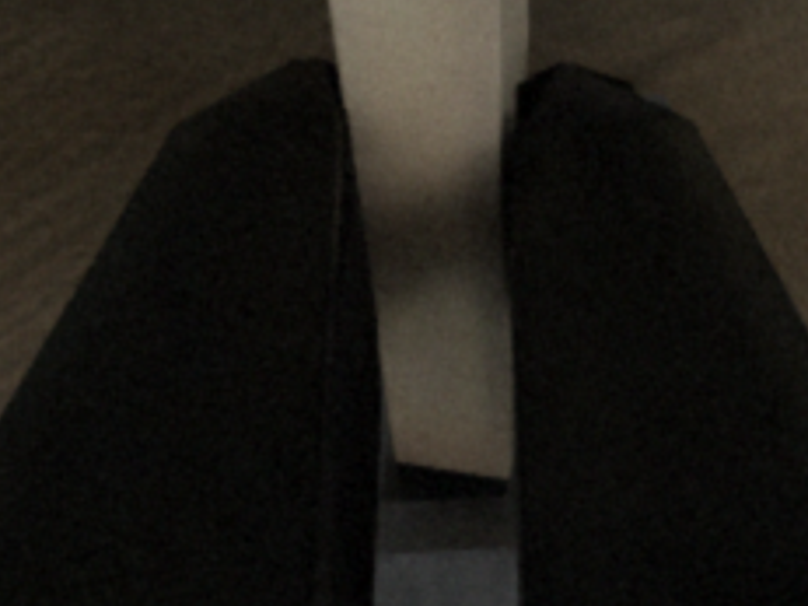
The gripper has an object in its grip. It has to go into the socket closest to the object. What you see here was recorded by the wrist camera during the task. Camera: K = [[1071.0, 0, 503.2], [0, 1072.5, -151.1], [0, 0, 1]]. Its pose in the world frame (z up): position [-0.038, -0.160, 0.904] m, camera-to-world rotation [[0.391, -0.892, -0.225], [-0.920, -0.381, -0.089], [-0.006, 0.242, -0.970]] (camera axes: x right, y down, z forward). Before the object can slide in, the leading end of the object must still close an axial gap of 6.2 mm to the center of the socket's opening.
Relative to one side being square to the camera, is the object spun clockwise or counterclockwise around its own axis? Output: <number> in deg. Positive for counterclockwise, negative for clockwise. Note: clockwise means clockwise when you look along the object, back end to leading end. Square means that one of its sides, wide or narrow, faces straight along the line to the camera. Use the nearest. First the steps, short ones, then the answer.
Across its leading end, its midline runs from (407, 401) to (522, 419)
Square to the camera, that would run from (406, 416) to (522, 403)
So it's rolled about 15° clockwise
Answer: -15

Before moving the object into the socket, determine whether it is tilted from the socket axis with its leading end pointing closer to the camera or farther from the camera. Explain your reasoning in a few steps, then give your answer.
If it were straight, the object would be seen about 49° from end-on
It's seen about 28° from end-on
Its back end leans 49 - 28 = 21° closer to the camera, so its leading end points farther from the camera
Answer: Farther

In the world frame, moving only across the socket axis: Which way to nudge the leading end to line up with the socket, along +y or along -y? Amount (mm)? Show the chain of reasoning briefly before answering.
Move right ≈ -1.7 mm, along [0.44, -0.89, -0.11]
Move farther from the camera ≈ 2.7 mm, along [-0.05, 0.10, -0.99]
y: -1.7 × -0.89 + 2.7 × 0.1 = 1.8 mm
Answer: +y, 1.8 mm

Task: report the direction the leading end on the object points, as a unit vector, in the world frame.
[-0.86, -0.38, -0.35]

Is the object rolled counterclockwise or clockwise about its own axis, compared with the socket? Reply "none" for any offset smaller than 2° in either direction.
Clockwise

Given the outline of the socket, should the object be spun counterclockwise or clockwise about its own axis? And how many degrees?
Counterclockwise, 11°

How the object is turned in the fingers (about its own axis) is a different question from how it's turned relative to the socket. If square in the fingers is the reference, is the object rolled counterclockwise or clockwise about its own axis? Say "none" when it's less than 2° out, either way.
Clockwise

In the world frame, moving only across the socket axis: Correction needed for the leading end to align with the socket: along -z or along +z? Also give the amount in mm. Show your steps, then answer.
Move right ≈ -1.7 mm, along [0.44, -0.89, -0.11]
Move farther from the camera ≈ 2.7 mm, along [-0.05, 0.10, -0.99]
z: -1.7 × -0.11 + 2.7 × -0.99 = -2.5 mm
Answer: -z, 2.5 mm

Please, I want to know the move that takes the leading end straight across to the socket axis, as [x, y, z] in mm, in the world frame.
[-0.9, 1.8, -2.5]

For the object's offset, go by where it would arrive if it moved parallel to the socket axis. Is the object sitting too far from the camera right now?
No

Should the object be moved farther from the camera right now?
Yes
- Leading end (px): (464, 410)
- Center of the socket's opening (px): (447, 447)
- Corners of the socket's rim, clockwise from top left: (392, 404), (506, 397), (509, 495), (381, 503)
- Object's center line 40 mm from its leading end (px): (442, 90)
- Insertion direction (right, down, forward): [0.05, 0.97, 0.24]
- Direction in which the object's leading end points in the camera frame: [0.02, 0.83, 0.56]
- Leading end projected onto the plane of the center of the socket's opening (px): (468, 468)
